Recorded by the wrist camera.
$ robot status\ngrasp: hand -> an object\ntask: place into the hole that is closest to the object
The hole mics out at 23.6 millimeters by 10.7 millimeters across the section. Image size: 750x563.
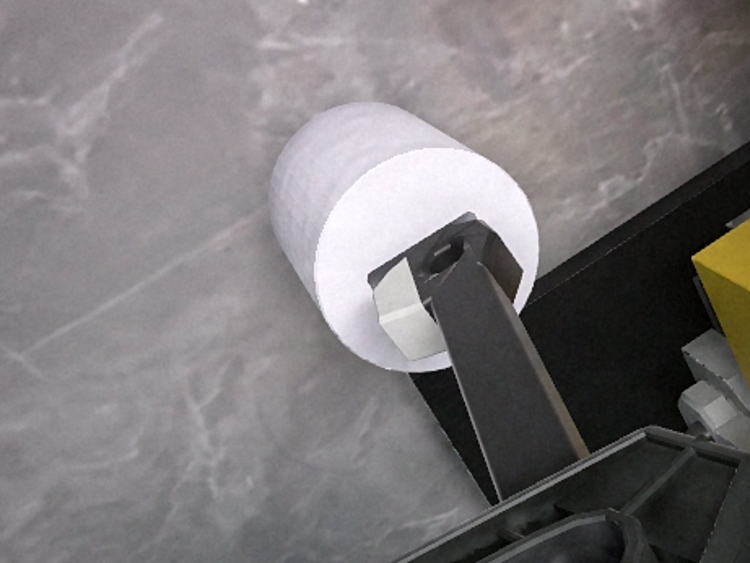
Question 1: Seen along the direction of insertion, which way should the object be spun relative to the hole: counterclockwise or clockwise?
It should be spun clockwise.

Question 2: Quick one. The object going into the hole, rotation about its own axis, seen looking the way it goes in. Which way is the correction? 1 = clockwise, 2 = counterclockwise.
1

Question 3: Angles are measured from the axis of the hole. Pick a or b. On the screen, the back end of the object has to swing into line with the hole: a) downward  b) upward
b

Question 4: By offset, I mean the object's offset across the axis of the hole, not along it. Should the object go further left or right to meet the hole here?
right

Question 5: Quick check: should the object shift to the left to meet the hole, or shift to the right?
It should shift to the right.

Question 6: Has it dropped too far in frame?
No

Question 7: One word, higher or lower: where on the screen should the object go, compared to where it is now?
lower

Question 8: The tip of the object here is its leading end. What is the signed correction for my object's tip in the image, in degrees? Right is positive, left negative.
-9°

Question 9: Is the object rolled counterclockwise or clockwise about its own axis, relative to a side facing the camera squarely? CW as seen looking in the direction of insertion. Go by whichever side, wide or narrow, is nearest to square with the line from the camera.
counterclockwise
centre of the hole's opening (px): [431, 265]
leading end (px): [439, 262]
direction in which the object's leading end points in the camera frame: [-0.10, -0.41, 0.91]
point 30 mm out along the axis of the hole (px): [490, 324]
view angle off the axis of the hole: 27°
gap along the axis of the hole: 16.8 mm
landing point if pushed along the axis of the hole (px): [409, 233]
